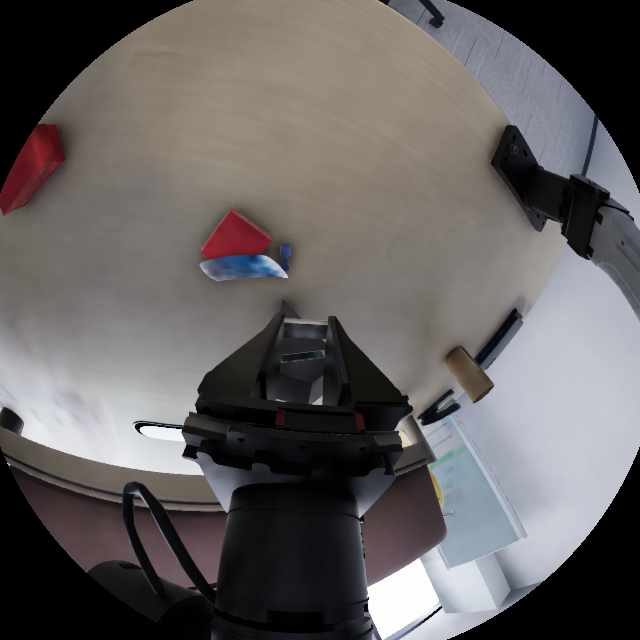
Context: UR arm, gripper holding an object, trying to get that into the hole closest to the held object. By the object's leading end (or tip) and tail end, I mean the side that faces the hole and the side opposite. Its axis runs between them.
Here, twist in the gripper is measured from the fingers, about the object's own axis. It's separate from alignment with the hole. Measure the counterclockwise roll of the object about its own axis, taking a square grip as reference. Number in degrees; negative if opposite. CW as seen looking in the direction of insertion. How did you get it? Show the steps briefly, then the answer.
Across its leading end, its midline runs from (283, 334) to (327, 336)
Square in the fingers, that would run from (283, 333) to (327, 338)
So it's rolled about 6° counterclockwise
Final answer: 6

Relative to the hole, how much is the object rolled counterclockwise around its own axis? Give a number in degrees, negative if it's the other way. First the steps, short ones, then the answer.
Across its leading end, its midline runs from (283, 334) to (327, 336)
Matched to the hole, that would run from (283, 337) to (326, 334)
So it's rolled about 11° clockwise
Final answer: -11

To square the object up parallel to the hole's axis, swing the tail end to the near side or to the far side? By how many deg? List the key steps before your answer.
Leading end at (305, 335)
10 mm back along its center line: (307, 323)
If it were straight, that would be at (307, 324)
The difference has a component of 1.1 px to the far side
At about 0.95 px/mm, that's 1.1 / 0.95 = 1.2 mm
Its tail end leans asin(1.2 / 10) = 7° that way, so its leading end points to the near side
Final answer: 7° to the near side

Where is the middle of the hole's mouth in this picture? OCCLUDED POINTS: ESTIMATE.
(302, 356)

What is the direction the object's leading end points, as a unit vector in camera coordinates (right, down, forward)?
[-0.14, 0.85, 0.50]

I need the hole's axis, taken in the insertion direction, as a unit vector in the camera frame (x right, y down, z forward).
[-0.14, 0.79, 0.60]

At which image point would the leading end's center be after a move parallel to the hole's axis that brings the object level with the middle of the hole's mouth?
(302, 356)

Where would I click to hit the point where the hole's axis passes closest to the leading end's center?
(305, 335)
